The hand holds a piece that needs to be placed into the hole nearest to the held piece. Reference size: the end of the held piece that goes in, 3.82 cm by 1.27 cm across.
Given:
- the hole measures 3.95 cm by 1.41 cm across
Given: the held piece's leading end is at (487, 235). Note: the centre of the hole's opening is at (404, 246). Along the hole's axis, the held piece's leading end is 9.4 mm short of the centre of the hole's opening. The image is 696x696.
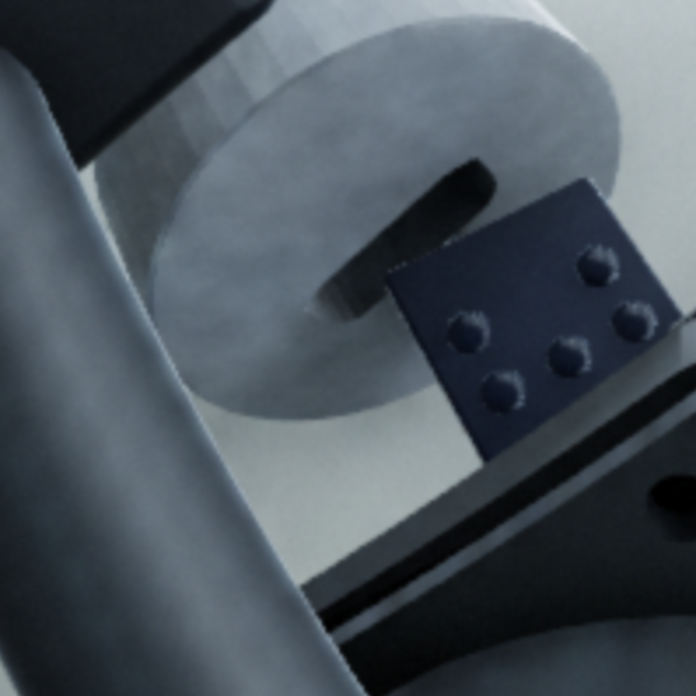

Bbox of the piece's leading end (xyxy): [383, 173, 587, 289]
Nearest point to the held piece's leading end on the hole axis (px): (429, 282)
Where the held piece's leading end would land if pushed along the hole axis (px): (460, 200)

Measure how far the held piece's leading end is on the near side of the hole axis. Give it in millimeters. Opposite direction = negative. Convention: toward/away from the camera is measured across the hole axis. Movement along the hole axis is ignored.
1.3

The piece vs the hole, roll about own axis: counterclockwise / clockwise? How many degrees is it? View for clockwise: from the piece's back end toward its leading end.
20.7 degrees clockwise

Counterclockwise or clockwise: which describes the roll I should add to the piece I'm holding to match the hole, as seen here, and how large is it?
Counterclockwise, 20.7°.

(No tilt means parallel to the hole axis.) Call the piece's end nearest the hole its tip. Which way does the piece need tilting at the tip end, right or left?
Left

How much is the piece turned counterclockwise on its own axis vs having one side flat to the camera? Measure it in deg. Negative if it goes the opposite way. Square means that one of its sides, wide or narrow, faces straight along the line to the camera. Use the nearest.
-10.6

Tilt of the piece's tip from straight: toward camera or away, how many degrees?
Toward, 10.5°
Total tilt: 11.7 degrees
